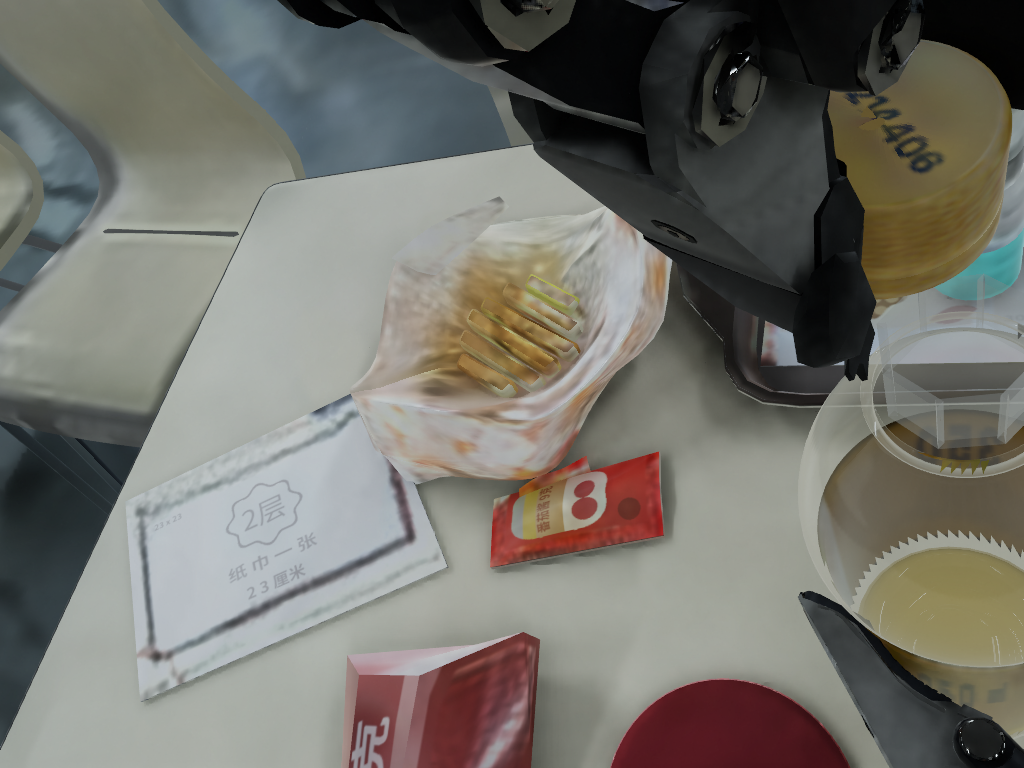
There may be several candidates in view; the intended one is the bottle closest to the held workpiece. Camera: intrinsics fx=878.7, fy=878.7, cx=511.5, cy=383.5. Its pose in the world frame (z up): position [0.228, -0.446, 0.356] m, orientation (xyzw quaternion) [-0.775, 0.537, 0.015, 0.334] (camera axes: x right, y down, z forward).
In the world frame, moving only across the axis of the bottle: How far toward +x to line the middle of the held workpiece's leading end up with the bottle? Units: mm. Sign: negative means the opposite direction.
-2.8
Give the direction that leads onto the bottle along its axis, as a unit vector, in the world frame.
[0.00, 0.00, -1.00]
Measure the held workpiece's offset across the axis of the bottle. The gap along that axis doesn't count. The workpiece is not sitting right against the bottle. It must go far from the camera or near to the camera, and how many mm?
Near to the camera, by 5.7 mm.
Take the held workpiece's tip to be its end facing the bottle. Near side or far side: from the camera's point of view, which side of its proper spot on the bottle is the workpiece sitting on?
Far side
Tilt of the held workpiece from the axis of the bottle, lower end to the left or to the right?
Left
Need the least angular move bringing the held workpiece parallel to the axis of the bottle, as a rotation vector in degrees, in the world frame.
[-3, 1, 0]
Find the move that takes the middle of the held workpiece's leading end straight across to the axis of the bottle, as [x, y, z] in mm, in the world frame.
[-2.8, -11.3, 0.0]
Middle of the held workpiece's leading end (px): (877, 211)
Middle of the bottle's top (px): (961, 338)
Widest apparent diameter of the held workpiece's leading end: 237 px
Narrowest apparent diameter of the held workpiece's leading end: 172 px
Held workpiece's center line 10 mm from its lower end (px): (876, 160)
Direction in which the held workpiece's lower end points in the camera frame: [0.34, 0.48, 0.81]
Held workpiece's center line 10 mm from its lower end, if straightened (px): (872, 158)
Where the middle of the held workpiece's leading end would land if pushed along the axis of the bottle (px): (886, 311)
